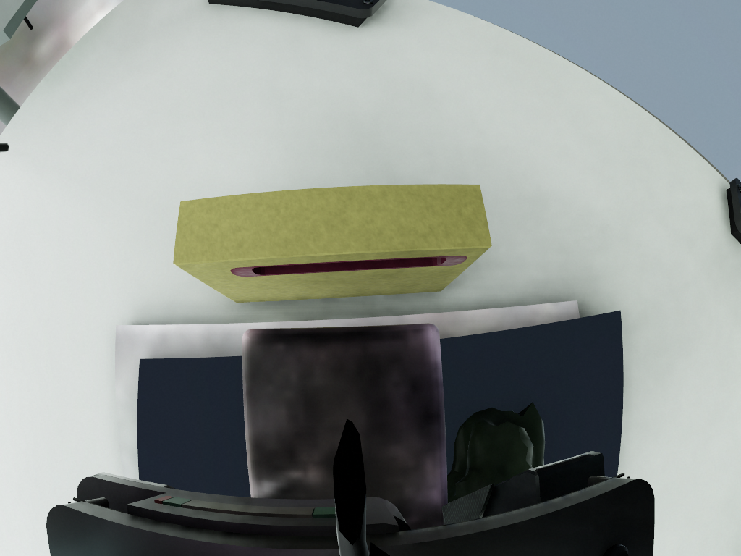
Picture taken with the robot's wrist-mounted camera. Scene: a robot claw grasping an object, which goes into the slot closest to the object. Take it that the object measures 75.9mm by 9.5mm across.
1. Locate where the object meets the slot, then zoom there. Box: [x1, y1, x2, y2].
[190, 90, 620, 520]
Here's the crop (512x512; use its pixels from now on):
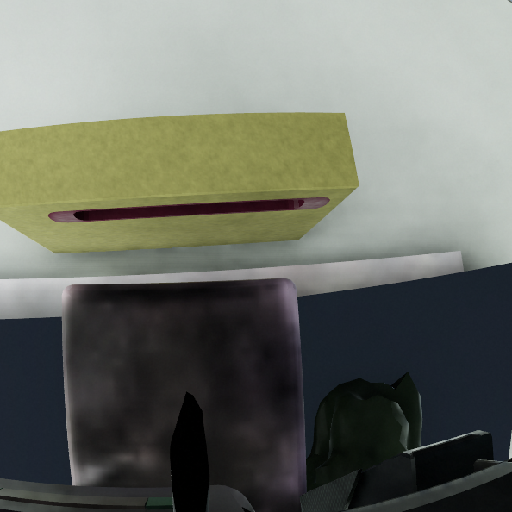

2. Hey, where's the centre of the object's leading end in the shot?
(178, 282)

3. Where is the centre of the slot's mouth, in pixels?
(189, 210)

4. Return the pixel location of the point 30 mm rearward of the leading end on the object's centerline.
(182, 376)

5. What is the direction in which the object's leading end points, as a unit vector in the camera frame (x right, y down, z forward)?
[-0.05, -0.97, 0.25]

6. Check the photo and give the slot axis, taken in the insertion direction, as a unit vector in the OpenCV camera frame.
[-0.07, -0.97, 0.25]

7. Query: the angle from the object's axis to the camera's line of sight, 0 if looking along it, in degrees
83°

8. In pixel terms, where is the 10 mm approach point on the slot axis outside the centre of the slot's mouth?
(190, 239)

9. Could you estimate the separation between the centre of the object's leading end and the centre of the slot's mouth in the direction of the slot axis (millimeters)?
23.8 mm

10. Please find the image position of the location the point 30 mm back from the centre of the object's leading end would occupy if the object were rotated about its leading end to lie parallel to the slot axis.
(184, 376)

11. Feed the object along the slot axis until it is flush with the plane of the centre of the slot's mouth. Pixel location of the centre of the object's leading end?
(174, 210)

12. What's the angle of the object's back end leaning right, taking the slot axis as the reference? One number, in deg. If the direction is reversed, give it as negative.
-1

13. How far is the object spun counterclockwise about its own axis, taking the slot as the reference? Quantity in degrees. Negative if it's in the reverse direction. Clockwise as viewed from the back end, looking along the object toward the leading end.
-2
